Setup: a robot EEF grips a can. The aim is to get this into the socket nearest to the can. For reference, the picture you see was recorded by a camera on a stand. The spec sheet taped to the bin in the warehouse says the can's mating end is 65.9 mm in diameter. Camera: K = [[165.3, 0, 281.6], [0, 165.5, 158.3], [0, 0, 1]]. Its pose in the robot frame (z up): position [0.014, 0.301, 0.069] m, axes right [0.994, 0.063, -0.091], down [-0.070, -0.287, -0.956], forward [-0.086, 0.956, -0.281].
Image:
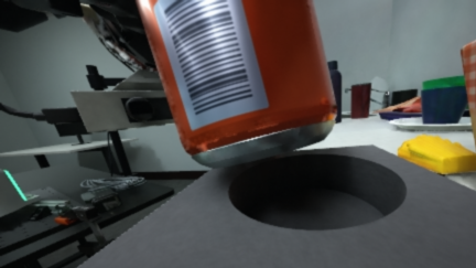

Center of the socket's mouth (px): x=309, y=175
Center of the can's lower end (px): x=269, y=152
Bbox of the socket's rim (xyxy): [229, 154, 406, 230]
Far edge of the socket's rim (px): x=301, y=154
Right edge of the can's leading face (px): x=327, y=137
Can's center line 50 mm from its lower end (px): x=240, y=40
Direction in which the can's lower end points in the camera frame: [0.25, 0.96, 0.11]
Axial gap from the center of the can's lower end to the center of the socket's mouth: 9.6 mm
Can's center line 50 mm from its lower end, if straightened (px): x=254, y=25
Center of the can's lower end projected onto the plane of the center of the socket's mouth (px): x=271, y=171
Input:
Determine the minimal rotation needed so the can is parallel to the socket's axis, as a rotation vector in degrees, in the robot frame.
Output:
[9, 10, 0]
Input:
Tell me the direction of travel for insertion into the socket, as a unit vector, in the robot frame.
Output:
[0.00, 0.00, -1.00]
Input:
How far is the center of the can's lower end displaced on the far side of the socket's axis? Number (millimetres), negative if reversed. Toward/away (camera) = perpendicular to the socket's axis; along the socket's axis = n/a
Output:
7.7
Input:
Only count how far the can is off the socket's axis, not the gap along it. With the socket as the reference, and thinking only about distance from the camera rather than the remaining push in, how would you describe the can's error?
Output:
Further from the camera than the target
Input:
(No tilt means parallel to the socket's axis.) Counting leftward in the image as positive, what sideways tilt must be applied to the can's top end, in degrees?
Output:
-9°
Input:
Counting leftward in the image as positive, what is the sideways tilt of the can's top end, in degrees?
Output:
9°
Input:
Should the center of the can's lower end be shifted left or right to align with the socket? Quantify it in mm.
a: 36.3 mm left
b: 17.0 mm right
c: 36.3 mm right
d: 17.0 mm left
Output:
b
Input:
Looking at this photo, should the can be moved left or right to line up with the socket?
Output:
It should be moved right.
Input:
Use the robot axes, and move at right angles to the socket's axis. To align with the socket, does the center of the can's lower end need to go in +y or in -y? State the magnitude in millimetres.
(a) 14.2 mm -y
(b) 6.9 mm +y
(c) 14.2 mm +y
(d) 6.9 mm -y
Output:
d
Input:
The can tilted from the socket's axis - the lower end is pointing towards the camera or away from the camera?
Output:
Towards
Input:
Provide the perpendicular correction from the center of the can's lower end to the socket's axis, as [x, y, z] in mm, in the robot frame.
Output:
[17.3, -6.9, 0.0]
